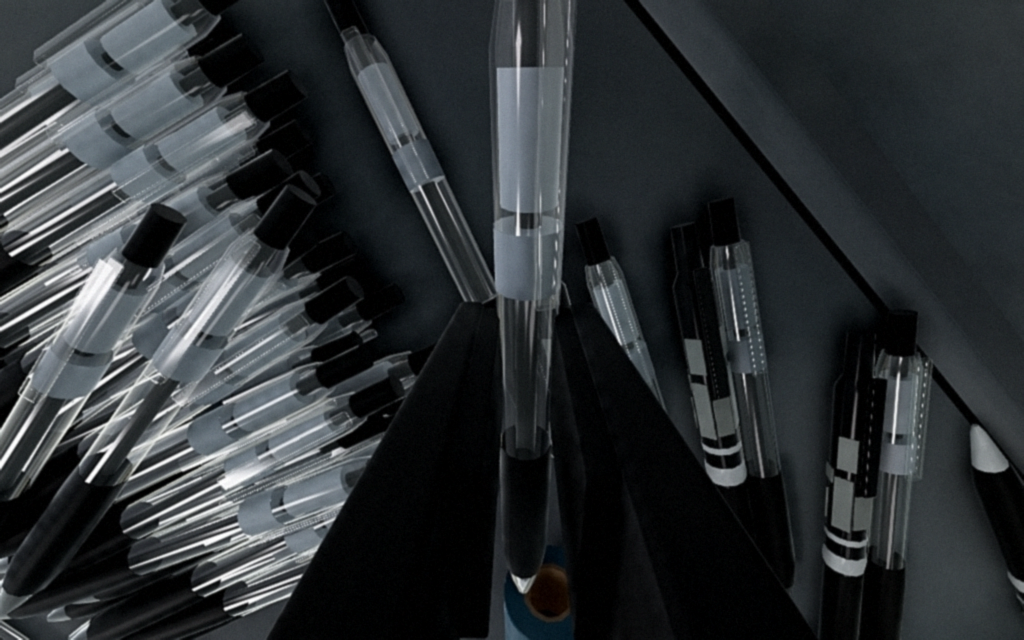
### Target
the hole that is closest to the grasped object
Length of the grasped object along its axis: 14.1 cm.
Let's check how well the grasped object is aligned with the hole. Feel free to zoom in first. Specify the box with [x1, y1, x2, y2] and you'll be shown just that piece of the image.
[450, 460, 620, 630]
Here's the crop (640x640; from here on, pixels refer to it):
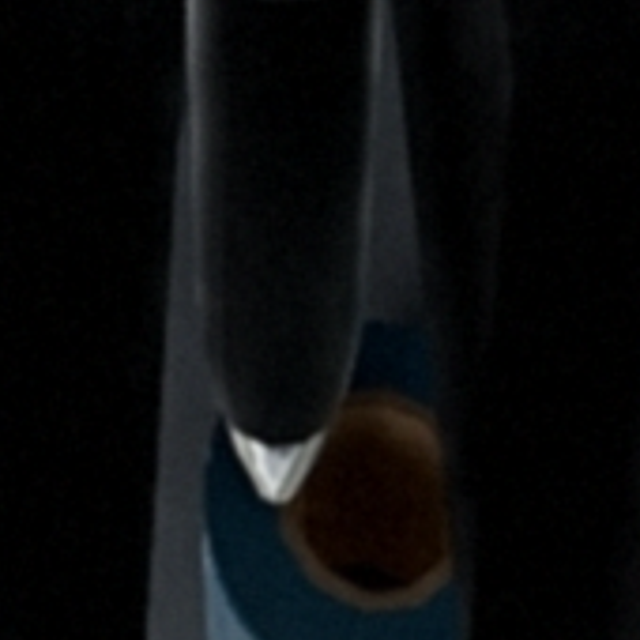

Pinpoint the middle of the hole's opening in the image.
(376, 493)

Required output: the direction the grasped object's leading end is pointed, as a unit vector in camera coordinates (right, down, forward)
[0.01, 0.86, 0.51]

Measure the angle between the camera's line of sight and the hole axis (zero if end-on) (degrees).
22°

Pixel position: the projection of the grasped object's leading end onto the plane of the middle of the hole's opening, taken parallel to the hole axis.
(277, 497)

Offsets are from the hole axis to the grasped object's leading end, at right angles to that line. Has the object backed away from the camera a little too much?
No

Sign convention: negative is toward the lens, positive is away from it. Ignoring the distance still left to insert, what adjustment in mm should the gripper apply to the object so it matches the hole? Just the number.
1.0

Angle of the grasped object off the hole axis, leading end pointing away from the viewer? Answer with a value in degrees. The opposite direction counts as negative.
-4

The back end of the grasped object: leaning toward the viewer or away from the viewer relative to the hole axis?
away
